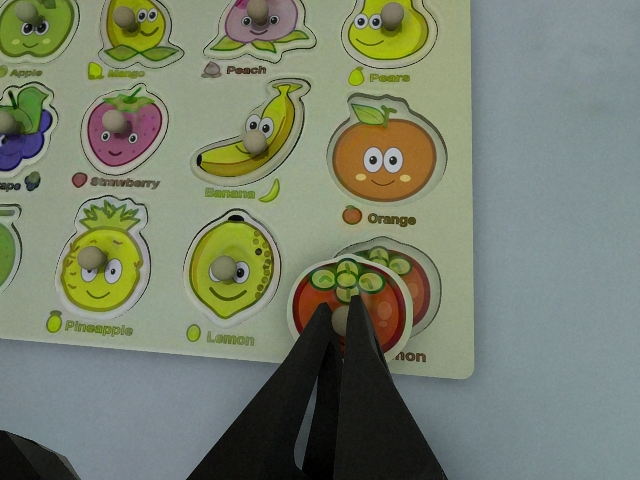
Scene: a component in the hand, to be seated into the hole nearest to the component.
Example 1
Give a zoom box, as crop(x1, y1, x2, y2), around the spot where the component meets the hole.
crop(150, 150, 460, 460)
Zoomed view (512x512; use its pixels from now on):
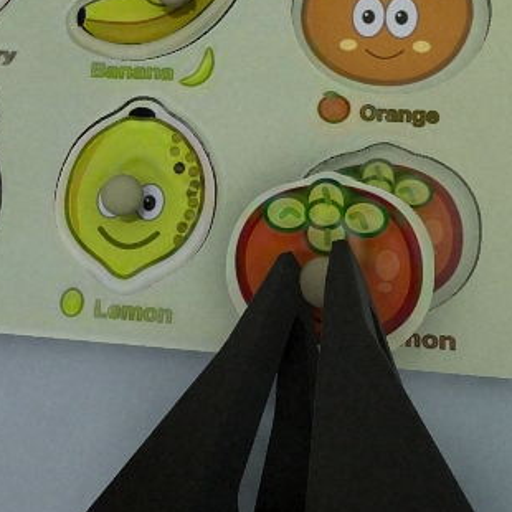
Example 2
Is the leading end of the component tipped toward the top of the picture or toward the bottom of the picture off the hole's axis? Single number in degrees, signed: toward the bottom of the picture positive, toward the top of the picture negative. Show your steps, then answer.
Leading end at x=327, y=264
10 mm back along its center line: x=318, y=269
If it were straight, that would be at x=326, y=265
The difference has a component of 4.5 px toward the bottom of the picture
At about 4.24 px/mm, that's 4.5 / 4.24 = 1.1 mm
Its rear end leans asin(1.1 / 10) = 6° that way, so its leading end points toward the top of the picture
Final answer: -6
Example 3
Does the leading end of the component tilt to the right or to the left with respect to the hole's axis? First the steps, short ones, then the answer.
Leading end at x=327, y=264
10 mm back along its center line: x=318, y=269
If it were straight, that would be at x=326, y=265
The difference has a component of 8.1 px to the left
At about 4.16 px/mm, that's 8.1 / 4.16 = 1.9 mm
Its rear end leans asin(1.9 / 10) = 11° that way, so its leading end points to the right
Final answer: right
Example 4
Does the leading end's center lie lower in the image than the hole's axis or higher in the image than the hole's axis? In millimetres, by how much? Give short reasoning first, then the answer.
Leading end at x=327, y=264, hole at x=382, y=230
Gap along the axis ≈ 13.9 mm
Pushed straight in, it lands at x=328, y=264
Its miss has a component of 33.6 px toward the bottom of the picture
Scale that way ≈ 3.61 px/mm
Offset = 33.6 / 3.61 = 9.3 mm
Final answer: 9.3 mm lower
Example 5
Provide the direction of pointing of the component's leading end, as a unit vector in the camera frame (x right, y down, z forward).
[0.30, 0.07, 0.95]
